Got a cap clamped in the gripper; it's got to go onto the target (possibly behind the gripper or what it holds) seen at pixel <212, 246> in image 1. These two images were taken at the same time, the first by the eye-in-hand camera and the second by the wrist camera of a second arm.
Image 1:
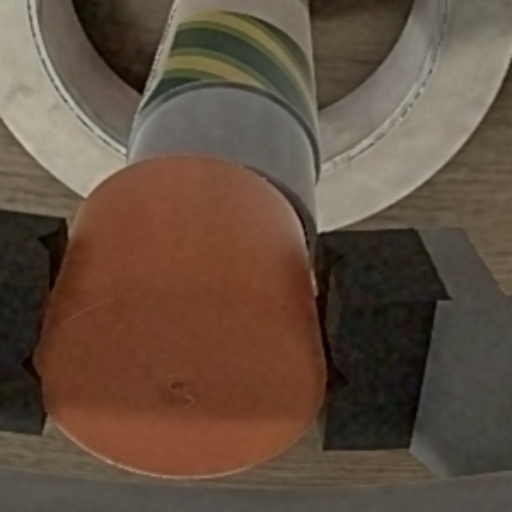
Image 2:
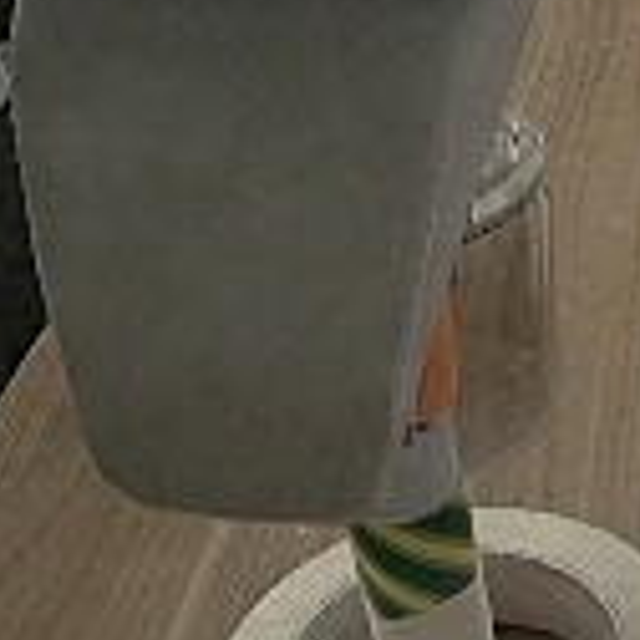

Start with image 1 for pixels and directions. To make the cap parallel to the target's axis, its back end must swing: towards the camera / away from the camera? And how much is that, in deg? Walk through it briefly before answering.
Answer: Leading end at (187, 254)
20 mm back along its center line: (180, 363)
If it were straight, that would be at (166, 375)
The difference has a component of 13.2 px towards the camera
At about 6.82 px/mm, that's 13.2 / 6.82 = 1.9 mm
Its back end leans asin(1.9 / 20) = 5° that way, so its leading end points away from the camera
So: 5° away
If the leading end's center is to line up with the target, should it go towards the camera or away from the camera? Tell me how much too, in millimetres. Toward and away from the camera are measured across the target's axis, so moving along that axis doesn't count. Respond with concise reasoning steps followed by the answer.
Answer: Image 1: leading end at (187, 254), target at (212, 246)
Image 2: leading end at (389, 390), target at (385, 408)
Let g be the gap along the axis, d the offset away from image 1's camera, and s the offset to the right in image 1
s ≈ -2.7 mm
In image 1 it looks 1.2 mm out along the axis: 0.62 g + 0.79 d + 0.02 s = 1.2
In image 2 it looks 1.4 mm across the axis (right is positive): -0.93 d - 0.38 s = 1.4
Solving: g = 2.5 mm, d = -0.4 mm
So: 0.4 mm away
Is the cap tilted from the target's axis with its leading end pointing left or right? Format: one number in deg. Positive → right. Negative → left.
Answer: -3
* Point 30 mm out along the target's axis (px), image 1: (187, 439)
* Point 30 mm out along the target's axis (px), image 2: (360, 277)
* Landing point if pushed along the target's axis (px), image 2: (391, 400)
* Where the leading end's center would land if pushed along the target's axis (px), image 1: (189, 241)
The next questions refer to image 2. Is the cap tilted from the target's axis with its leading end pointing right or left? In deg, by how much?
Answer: 4° left
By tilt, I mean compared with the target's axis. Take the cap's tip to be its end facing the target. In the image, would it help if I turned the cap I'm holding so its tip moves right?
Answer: Yes
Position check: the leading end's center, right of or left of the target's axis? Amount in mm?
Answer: 1.4 mm right
